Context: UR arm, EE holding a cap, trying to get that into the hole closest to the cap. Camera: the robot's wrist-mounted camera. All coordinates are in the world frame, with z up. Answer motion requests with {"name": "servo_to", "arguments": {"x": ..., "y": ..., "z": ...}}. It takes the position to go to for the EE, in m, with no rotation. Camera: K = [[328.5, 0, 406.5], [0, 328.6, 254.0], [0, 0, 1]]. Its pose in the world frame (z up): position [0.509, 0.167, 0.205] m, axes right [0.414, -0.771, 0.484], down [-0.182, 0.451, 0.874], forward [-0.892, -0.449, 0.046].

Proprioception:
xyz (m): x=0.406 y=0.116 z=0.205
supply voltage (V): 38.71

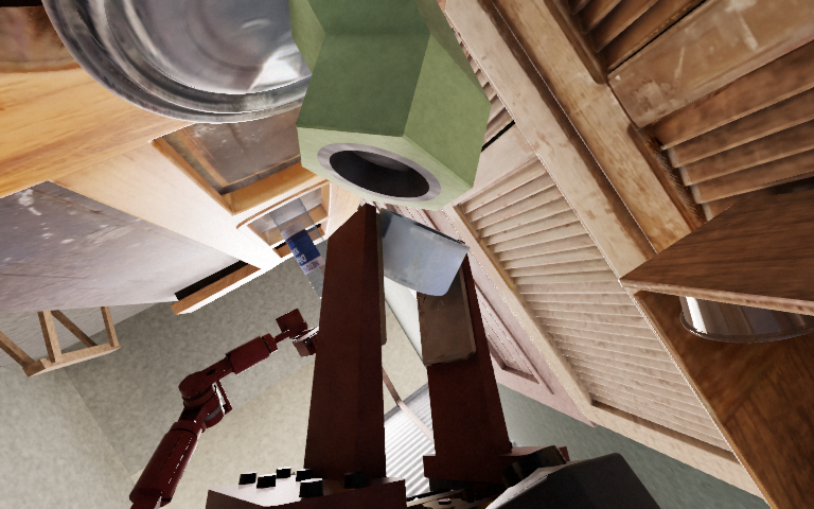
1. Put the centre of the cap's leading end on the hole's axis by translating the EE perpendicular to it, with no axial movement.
{"name": "servo_to", "arguments": {"x": 0.401, "y": 0.128, "z": 0.192}}
